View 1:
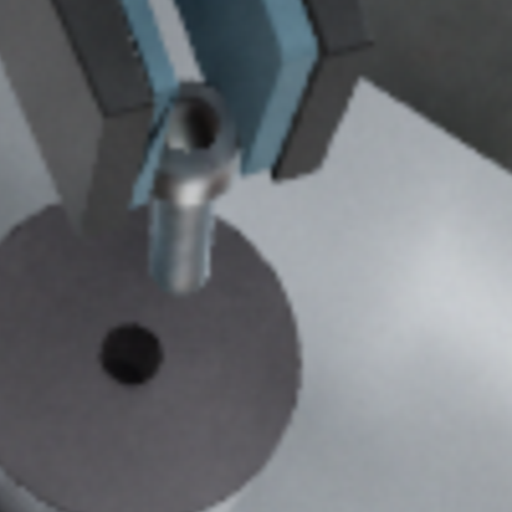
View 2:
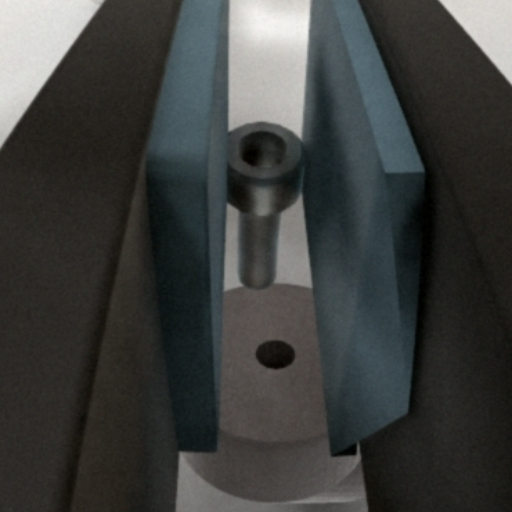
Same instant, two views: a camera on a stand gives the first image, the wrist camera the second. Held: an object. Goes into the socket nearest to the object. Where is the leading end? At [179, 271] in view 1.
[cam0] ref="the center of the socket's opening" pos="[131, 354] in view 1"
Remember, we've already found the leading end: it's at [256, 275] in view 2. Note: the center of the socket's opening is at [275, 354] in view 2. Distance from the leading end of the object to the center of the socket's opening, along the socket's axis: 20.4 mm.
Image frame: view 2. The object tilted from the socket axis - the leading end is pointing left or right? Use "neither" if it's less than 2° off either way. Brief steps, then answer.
Leading end at [256, 275]
20 mm back along its center line: [260, 184]
If it were straight, that would be at [258, 155]
The difference has a component of 3.5 px right
At about 8.44 px/mm, that's 3.5 / 8.44 = 0.4 mm
Its back end leans asin(0.4 / 20) = 1° that way, so its leading end points left
Answer: neither
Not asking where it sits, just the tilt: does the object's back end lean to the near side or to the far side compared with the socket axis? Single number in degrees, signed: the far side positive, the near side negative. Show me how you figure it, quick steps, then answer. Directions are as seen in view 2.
If it were straight, the object would be seen about 47° from end-on
It's seen about 32° from end-on
Its back end leans 47 - 32 = 15° to the near side, so its leading end points to the far side
Answer: -15
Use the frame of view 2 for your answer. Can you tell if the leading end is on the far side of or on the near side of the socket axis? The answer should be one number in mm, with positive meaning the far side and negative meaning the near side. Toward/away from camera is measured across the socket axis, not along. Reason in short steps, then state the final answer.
View 2: leading end at [256, 275], socket at [275, 354]
View 1: leading end at [179, 271], socket at [131, 354]
Let g be the gap along the axis, d the offset away from view 2's camera, and s the offset to the right in view 2
s ≈ -3.2 mm
In view 2 it looks 11.0 mm out along the axis: 0.64 g + 0.77 d + 0.02 s = 11.0
In view 1 it looks 9.1 mm out along the axis: 0.25 g - 0.74 d - 0.63 s = 9.1
Solving: g = 20.5 mm, d = -2.7 mm
Answer: -2.7
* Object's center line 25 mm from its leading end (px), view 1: [187, 129]
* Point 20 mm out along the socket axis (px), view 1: [154, 306]
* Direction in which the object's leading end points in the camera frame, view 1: [-0.10, 0.40, 0.91]
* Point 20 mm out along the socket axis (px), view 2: [279, 265]
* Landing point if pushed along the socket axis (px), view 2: [255, 366]
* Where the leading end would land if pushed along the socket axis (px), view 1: [154, 322]
